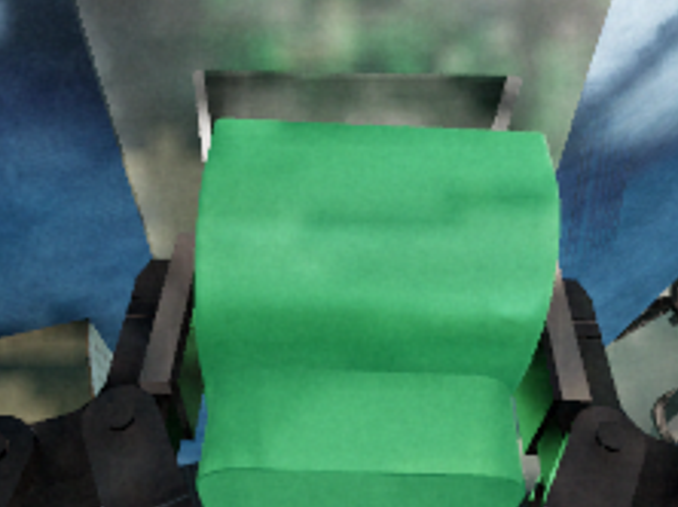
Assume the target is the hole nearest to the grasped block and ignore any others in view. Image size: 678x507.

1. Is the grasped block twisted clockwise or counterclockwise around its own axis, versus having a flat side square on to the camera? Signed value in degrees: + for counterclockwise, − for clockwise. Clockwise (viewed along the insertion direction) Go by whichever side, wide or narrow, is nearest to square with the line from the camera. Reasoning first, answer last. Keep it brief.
Across its leading end, its midline runs from (218, 224) to (509, 236)
Square to the camera, that would run from (219, 229) to (511, 231)
So it's rolled about 3° clockwise
So: -3

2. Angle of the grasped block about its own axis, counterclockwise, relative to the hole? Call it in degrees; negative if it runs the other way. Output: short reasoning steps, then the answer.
Across its leading end, its midline runs from (218, 224) to (509, 236)
Matched to the hole, that would run from (219, 226) to (510, 234)
So it's rolled about 1° clockwise
So: -1

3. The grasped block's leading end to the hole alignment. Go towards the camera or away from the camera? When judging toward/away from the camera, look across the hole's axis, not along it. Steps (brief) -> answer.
Leading end at (365, 230), hole at (348, 189)
Gap along the axis ≈ 9.2 mm
Pushed straight in, it lands at (364, 202)
Its miss has a component of 13.7 px away from the camera
Scale that way ≈ 3.04 px/mm
Offset = 13.7 / 3.04 = 4.5 mm
So: towards
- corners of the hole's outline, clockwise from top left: (177, 69), (522, 75), (473, 276), (219, 273)
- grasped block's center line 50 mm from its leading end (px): (363, 430)
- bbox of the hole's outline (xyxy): [177, 69, 522, 276]
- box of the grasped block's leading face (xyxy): [200, 113, 543, 315]
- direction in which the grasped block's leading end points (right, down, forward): [0.01, -0.76, 0.65]
